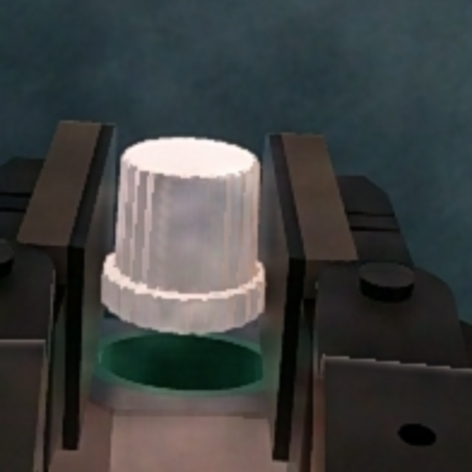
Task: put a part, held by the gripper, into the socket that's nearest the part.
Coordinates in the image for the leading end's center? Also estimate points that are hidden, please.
[183, 300]
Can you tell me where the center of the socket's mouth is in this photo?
[184, 360]
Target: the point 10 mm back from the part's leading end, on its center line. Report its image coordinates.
[187, 218]
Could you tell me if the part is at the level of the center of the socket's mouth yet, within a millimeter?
no
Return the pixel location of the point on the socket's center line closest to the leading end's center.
[188, 288]
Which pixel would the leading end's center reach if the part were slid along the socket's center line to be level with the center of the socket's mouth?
[178, 375]
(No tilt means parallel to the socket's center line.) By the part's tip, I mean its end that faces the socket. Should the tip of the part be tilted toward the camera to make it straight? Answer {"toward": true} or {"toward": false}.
{"toward": true}
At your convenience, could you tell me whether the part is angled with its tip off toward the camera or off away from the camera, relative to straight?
Away
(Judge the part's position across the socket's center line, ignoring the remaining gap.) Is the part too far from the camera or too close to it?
Too close to the camera, by 5.4 mm.
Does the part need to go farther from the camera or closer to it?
Farther from the camera, by 5.4 mm.
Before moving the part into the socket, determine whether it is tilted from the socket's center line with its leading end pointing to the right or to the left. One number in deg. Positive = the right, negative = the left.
0.5
